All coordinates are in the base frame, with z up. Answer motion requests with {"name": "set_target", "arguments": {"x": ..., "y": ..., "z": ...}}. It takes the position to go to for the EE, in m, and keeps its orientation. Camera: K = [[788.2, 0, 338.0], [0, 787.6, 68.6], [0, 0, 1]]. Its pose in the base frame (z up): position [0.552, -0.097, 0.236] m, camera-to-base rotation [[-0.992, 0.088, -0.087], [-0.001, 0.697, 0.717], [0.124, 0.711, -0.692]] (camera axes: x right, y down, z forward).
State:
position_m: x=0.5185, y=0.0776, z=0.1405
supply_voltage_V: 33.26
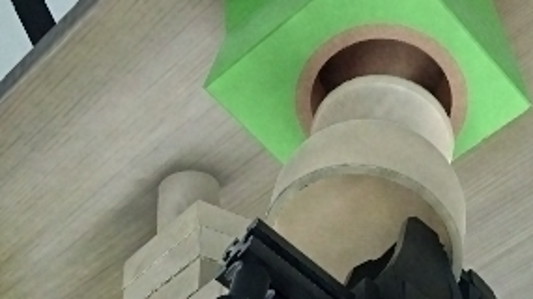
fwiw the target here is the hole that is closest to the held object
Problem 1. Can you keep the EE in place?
{"name": "set_target", "arguments": {"x": 0.5185, "y": 0.0776, "z": 0.1405}}
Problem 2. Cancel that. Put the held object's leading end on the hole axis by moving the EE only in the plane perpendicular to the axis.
{"name": "set_target", "arguments": {"x": 0.5185, "y": 0.0720, "z": 0.1384}}
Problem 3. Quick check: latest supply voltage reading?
33.26 V
